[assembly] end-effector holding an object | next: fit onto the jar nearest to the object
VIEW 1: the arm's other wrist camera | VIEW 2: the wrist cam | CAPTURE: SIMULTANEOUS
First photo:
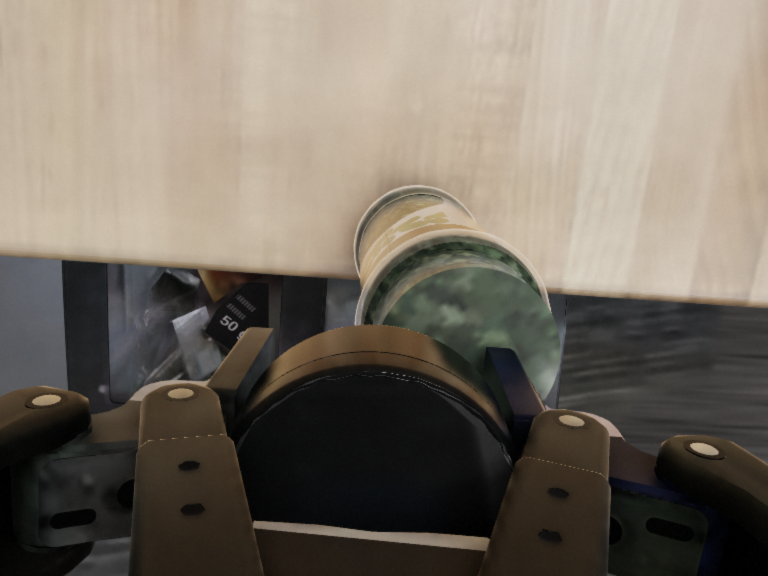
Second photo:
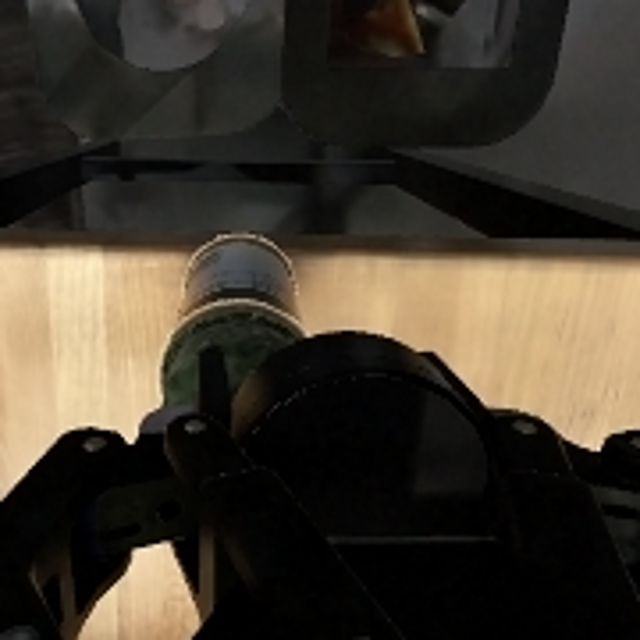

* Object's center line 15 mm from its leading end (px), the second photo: [355, 477]
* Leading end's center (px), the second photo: [339, 437]
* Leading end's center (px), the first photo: [371, 452]
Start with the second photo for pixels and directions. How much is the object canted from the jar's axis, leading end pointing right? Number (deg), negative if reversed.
-3
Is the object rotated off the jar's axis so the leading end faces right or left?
Left
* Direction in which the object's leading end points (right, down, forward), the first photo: [0.01, -0.26, 0.96]
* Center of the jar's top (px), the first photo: [467, 357]
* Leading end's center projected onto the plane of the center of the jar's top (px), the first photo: [368, 392]
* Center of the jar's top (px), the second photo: [238, 414]
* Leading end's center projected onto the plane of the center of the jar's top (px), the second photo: [323, 384]
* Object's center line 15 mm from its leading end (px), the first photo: [369, 498]
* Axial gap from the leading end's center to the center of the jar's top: 26.5 mm
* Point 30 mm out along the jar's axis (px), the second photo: [238, 480]
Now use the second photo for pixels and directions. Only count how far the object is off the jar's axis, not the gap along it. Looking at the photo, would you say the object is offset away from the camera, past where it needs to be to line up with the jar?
No
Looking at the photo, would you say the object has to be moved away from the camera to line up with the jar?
Yes
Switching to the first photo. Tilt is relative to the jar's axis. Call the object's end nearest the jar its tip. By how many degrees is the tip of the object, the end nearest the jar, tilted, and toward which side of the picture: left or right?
3° to the right
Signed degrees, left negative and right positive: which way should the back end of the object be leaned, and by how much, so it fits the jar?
+3°
